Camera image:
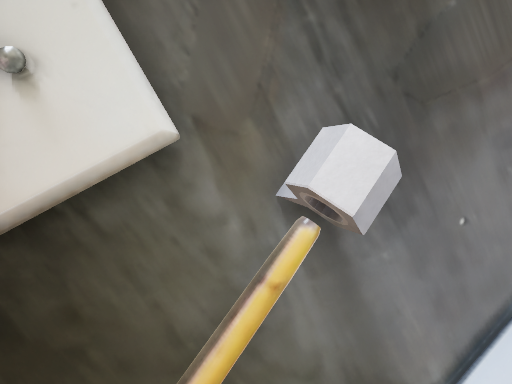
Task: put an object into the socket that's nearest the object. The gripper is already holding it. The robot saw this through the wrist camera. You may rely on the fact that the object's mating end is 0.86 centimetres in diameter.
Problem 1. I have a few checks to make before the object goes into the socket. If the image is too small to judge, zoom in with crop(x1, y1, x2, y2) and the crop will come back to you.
crop(210, 130, 380, 300)
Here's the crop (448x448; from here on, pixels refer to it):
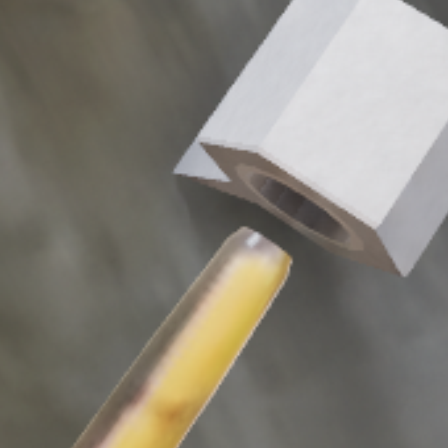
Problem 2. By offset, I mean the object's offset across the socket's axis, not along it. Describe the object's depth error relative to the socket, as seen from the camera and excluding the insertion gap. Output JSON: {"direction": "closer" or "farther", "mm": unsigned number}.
{"direction": "closer", "mm": 7}
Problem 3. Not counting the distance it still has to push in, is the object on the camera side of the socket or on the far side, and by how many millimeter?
On the camera side, 7 mm.
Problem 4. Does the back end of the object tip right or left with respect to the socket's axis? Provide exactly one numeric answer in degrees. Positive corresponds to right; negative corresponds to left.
-1
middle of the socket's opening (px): (297, 207)
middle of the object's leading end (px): (267, 243)
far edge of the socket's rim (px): (291, 217)
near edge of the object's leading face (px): (269, 239)
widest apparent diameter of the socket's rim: 126 px
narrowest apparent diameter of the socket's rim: 25 px
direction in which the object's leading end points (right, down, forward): [0.58, -0.81, 0.10]
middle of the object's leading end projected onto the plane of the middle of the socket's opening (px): (300, 194)
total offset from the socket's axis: 7 mm
